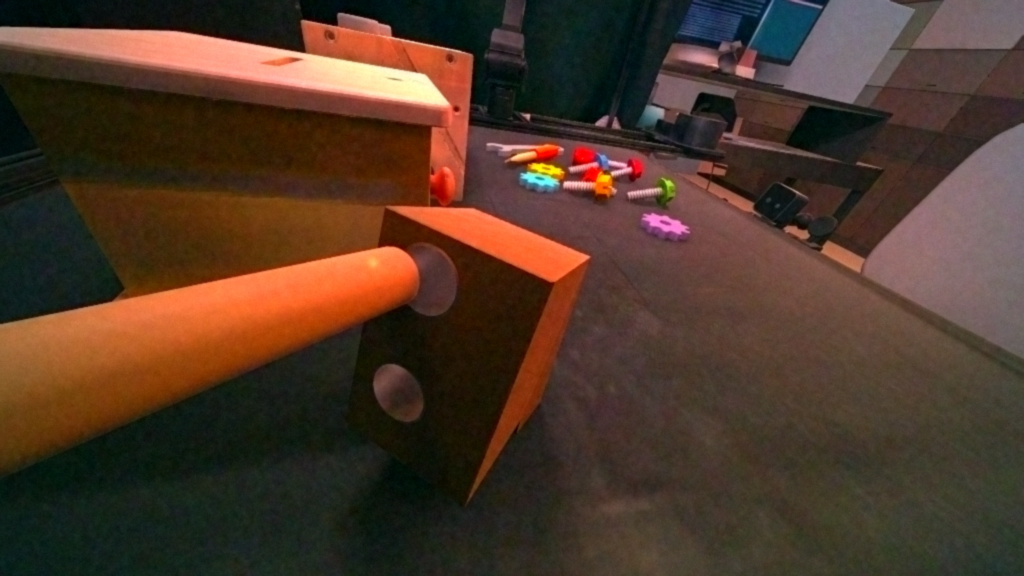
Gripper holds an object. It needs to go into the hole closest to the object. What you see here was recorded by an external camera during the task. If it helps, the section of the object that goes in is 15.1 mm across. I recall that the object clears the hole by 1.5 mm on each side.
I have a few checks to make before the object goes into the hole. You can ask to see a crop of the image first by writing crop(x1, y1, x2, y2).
crop(160, 110, 570, 520)
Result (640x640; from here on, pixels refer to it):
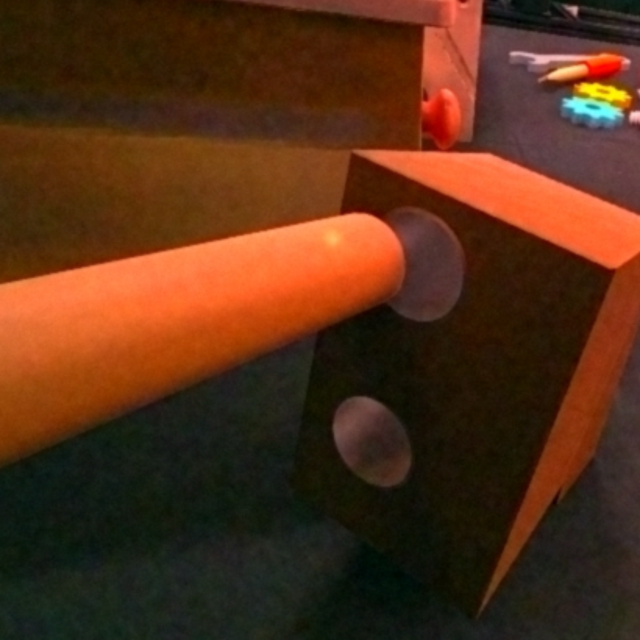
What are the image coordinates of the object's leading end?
[375, 255]
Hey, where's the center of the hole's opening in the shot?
[414, 267]
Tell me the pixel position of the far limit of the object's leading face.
[345, 264]
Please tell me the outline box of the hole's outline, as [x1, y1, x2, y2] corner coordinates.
[369, 212, 462, 321]
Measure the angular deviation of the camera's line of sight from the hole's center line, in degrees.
39 degrees
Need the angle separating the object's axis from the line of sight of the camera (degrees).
46 degrees
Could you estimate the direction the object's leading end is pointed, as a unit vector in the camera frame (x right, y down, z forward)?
[0.42, -0.27, 0.87]
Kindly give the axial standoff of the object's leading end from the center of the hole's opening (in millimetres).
1.5 mm
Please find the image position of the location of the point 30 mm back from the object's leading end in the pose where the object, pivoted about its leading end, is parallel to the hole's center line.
[182, 301]
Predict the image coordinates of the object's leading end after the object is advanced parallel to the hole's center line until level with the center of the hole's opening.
[381, 254]
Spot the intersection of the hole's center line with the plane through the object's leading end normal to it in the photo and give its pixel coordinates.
[408, 269]
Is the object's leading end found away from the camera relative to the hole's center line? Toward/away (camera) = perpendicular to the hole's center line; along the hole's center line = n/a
Yes
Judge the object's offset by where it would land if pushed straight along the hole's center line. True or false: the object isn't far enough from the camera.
False
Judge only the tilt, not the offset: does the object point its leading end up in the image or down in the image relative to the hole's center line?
Up
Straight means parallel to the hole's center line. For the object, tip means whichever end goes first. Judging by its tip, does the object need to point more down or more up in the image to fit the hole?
down
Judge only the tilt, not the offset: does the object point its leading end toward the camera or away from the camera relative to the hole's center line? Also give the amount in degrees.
Toward, 3 degrees
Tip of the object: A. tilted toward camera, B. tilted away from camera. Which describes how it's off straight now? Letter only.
A
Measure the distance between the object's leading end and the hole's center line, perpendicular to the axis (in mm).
6.6 mm
